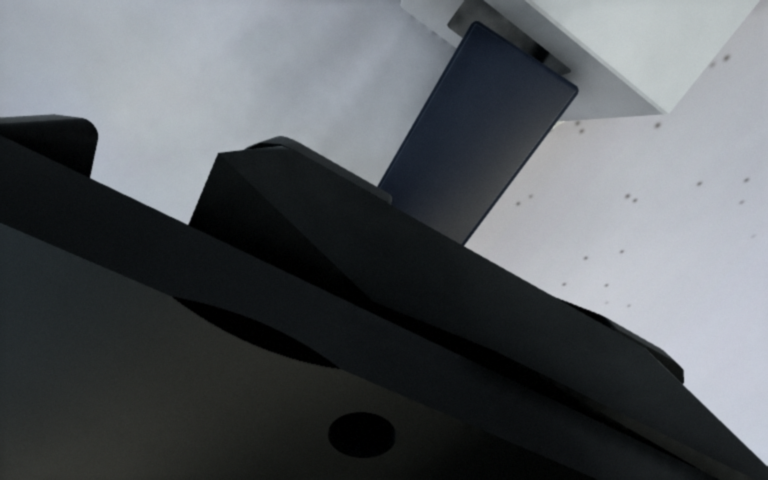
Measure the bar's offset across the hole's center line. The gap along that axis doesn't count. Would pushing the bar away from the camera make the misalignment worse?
No
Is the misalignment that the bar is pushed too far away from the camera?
No
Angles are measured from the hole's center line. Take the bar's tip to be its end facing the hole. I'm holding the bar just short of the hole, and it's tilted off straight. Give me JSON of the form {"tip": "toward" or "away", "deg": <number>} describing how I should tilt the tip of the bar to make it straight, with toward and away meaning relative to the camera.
{"tip": "away", "deg": 7}
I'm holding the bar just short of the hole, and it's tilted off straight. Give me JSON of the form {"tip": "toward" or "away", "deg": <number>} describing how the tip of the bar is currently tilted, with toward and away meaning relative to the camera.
{"tip": "toward", "deg": 7}
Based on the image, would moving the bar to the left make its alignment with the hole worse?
No
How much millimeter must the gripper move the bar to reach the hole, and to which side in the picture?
5.9 mm to the left
